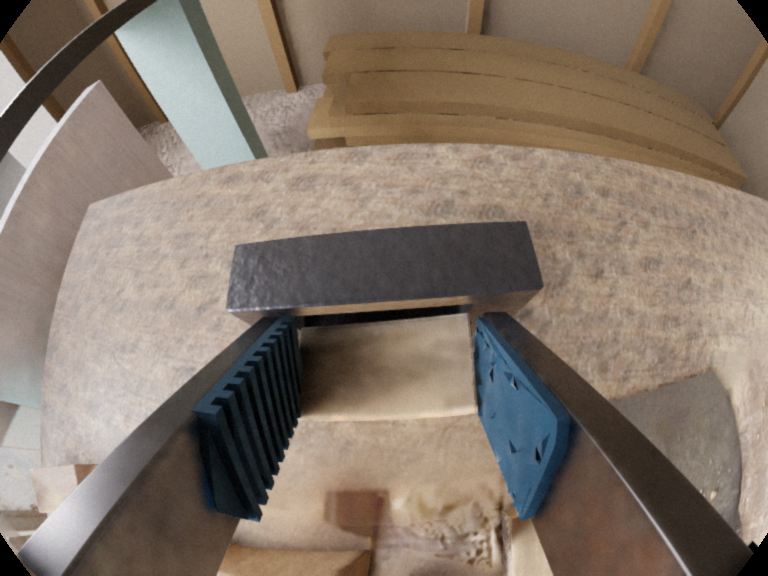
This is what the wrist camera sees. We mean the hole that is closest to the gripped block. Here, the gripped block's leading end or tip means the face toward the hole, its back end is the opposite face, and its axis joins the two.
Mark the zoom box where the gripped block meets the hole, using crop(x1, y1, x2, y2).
crop(260, 140, 610, 490)
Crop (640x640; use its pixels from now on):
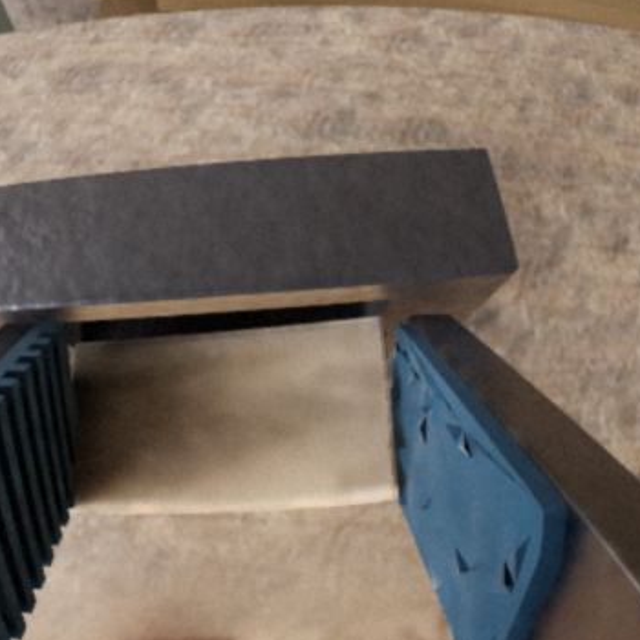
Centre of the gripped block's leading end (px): [230, 343]
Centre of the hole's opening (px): [218, 331]
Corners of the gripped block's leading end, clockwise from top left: [73, 341], [383, 312], [377, 341], [111, 365]
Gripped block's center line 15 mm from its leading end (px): [235, 444]
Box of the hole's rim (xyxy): [42, 299, 391, 354]
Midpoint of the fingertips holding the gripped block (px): [227, 405]
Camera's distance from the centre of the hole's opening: 8.2 cm
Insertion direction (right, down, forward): [-0.05, -0.93, 0.38]
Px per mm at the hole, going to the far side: 1.9
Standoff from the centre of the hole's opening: 1 mm
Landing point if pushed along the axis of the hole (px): [230, 335]

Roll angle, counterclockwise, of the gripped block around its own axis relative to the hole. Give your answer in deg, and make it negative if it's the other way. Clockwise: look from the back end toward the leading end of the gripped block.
7

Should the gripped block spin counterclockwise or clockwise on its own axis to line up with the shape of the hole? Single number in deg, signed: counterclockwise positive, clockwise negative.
-7

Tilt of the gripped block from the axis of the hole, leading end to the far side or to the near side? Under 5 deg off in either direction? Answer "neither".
neither

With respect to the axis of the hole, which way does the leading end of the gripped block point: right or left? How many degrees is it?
Right, 1 deg

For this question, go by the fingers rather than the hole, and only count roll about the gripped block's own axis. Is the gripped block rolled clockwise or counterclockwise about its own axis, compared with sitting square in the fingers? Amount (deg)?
Counterclockwise, 10 deg

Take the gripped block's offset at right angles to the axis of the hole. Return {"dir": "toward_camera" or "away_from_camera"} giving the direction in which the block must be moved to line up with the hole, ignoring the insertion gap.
{"dir": "toward_camera"}

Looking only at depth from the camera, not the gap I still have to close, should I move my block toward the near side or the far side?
Toward the near side.
